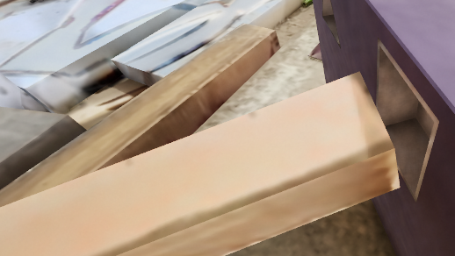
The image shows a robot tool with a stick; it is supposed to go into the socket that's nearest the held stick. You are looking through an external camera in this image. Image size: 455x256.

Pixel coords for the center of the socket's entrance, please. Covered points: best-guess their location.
(398, 125)
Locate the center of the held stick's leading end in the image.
(381, 134)
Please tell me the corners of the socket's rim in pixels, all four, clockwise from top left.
(379, 45), (434, 122), (414, 196), (377, 128)
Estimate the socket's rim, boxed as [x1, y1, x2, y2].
[377, 45, 434, 196]
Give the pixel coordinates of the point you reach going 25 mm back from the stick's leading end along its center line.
(303, 164)
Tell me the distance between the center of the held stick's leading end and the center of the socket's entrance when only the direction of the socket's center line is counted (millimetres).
4.7
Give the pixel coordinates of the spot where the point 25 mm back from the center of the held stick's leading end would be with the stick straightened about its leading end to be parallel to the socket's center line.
(298, 157)
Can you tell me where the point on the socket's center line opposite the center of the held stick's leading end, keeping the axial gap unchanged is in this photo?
(383, 130)
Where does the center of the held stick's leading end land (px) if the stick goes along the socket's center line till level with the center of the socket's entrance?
(396, 130)
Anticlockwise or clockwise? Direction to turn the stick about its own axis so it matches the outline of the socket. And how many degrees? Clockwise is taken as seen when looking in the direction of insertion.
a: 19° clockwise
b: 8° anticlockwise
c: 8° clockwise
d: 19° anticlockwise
b
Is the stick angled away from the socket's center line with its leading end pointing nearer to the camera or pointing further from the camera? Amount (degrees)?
11° nearer
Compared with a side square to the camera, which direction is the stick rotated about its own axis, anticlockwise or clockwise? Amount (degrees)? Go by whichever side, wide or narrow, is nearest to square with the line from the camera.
32° anticlockwise
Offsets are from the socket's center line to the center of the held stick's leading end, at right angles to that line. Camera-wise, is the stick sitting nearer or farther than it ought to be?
farther
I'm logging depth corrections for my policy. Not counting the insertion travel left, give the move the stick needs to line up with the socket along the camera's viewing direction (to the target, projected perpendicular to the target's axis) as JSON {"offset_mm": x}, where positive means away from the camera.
{"offset_mm": -2.7}
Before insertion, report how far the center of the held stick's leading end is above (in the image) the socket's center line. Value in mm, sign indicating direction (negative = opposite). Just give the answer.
-1.1
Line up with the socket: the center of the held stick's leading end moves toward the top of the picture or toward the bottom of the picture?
Up
